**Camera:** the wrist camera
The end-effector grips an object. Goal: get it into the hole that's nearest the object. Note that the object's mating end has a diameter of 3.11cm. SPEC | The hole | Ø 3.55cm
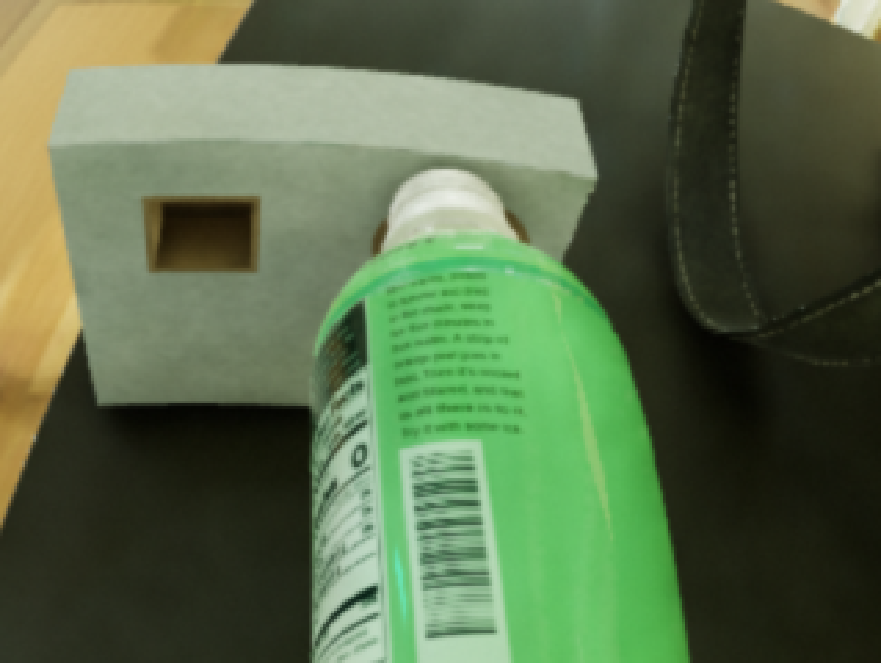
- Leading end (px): (444, 206)
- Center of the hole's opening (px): (451, 249)
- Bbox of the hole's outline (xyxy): [382, 202, 520, 293]
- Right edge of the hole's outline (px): (520, 247)
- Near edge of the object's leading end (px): (440, 167)
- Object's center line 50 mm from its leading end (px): (461, 336)
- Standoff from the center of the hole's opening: 1.8 mm
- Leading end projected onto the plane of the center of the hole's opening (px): (444, 202)
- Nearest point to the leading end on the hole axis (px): (451, 254)
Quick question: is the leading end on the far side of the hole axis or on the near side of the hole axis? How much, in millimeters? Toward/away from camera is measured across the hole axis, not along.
Near side, 17.7 mm
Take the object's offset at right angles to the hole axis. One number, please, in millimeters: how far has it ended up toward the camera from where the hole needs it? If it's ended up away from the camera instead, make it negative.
+17.7 mm
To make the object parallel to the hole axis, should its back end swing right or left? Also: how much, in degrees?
Left, 1°
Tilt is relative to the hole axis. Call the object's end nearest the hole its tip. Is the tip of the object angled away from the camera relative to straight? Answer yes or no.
yes
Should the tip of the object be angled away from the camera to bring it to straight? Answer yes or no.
no
